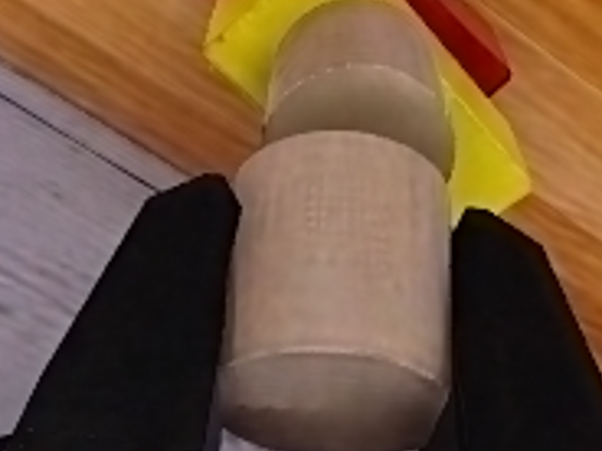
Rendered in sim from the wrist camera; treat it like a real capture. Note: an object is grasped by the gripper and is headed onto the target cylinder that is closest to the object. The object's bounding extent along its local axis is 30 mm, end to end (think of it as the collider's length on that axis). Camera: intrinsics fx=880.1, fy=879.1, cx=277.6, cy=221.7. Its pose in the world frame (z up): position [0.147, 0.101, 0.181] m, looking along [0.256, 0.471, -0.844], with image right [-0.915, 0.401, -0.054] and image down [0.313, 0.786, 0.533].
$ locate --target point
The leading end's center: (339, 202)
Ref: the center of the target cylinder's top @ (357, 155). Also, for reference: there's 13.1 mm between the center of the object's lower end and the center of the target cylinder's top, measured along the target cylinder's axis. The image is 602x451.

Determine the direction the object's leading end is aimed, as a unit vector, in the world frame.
[-0.17, -0.32, -0.93]

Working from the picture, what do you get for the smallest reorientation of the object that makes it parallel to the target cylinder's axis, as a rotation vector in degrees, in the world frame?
[19, -10, 0]

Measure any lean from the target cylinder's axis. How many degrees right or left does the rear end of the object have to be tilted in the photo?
3.3° right.

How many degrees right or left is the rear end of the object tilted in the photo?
3.3° left.

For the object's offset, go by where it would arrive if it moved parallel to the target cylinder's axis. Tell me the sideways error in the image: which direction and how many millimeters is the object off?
Left, 2.7 mm

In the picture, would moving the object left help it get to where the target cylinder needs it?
No

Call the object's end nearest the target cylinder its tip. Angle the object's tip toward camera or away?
away

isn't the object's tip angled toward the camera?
yes

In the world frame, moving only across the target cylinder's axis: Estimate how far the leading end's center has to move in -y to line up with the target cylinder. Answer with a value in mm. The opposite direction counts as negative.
-1.1
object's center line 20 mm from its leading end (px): (332, 334)
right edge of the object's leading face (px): (450, 203)
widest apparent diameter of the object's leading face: 221 px
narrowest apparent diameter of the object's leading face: 135 px
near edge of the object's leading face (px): (333, 127)
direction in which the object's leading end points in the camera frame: [0.08, -0.80, 0.59]
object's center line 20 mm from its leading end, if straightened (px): (340, 292)
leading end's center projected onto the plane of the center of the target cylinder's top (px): (339, 155)
